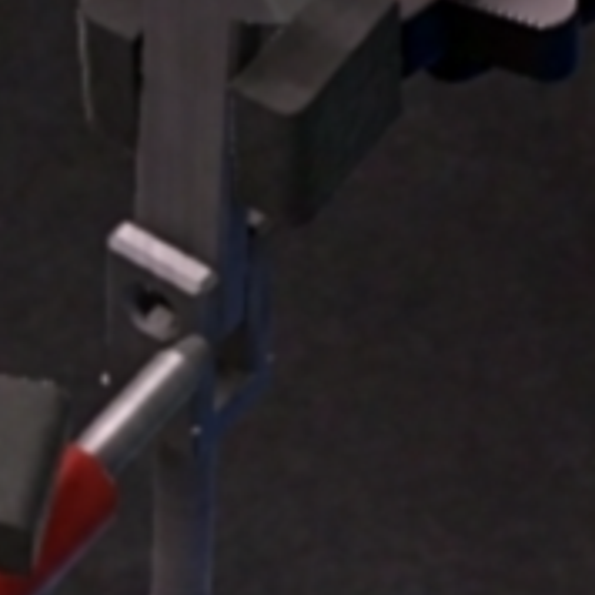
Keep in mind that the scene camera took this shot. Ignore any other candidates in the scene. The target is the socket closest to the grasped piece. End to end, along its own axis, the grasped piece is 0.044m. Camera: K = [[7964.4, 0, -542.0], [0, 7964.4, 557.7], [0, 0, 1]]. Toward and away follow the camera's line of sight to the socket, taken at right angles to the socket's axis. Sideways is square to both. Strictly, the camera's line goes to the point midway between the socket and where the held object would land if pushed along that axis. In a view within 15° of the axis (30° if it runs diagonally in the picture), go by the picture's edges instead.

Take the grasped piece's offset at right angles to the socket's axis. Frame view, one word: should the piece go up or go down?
up
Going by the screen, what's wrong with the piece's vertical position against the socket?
It's low
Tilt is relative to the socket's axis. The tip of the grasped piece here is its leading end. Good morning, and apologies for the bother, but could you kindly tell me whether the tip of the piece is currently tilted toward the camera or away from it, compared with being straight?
Away
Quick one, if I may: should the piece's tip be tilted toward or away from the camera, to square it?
Toward
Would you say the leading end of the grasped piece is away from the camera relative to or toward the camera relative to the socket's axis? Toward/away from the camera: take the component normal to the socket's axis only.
Toward
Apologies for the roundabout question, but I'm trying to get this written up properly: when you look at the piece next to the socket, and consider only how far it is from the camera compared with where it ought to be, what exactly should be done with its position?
Move it farther from the camera
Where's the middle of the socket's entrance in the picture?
(151,310)
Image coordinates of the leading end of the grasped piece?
(201,345)
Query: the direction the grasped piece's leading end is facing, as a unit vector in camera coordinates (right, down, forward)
[0.61, -0.61, 0.51]
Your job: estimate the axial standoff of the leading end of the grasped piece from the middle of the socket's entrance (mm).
2 mm
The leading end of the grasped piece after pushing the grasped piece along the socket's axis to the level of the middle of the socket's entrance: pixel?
(213,333)
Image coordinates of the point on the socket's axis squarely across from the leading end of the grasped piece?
(139,322)
